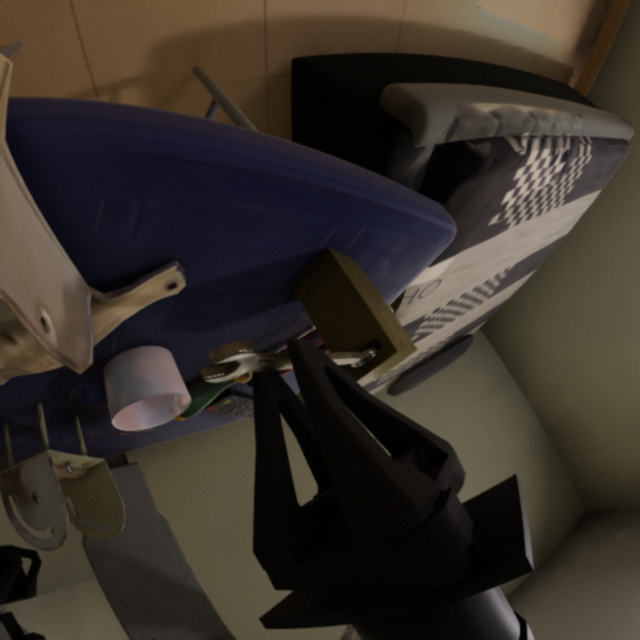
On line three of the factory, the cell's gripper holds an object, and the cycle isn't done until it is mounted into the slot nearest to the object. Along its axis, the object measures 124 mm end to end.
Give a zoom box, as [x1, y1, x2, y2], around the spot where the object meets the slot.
[310, 310, 410, 410]
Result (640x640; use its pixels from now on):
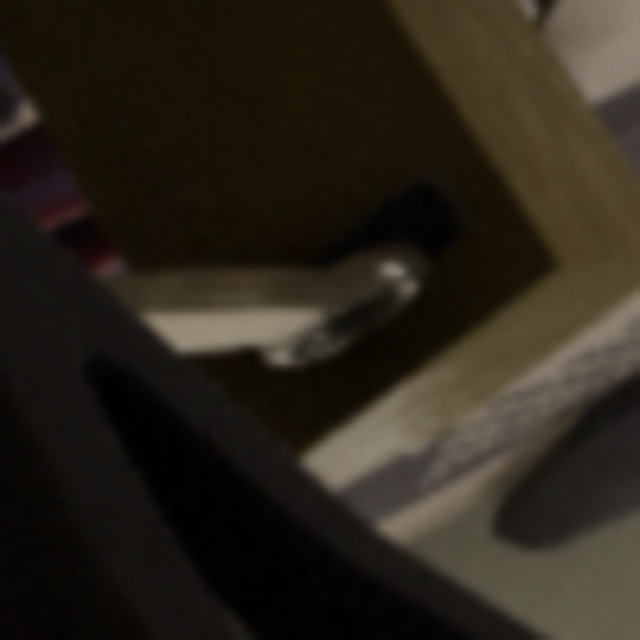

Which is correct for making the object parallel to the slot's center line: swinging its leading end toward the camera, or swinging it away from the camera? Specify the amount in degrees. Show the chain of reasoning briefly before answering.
Leading end at (382, 302)
30 mm back along its center line: (236, 311)
If it were straight, that would be at (231, 317)
The difference has a component of 5.0 px toward the camera
At about 9.96 px/mm, that's 5.0 / 9.96 = 0.5 mm
Its back end leans asin(0.5 / 30) = 1° that way, so its leading end points away from the camera
=> toward, 1°

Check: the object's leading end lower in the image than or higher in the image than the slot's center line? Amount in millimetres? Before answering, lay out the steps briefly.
Leading end at (382, 302), slot at (366, 262)
Gap along the axis ≈ 0.6 mm
Pushed straight in, it lands at (385, 302)
Its miss has a component of 41.6 px down in the image
Scale that way ≈ 9.99 px/mm
Offset = 41.6 / 9.99 = 4.2 mm
=> lower, 4.2 mm
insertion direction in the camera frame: [0.57, 0.06, 0.82]
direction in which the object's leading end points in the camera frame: [0.56, 0.07, 0.83]
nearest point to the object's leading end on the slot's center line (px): (364, 262)
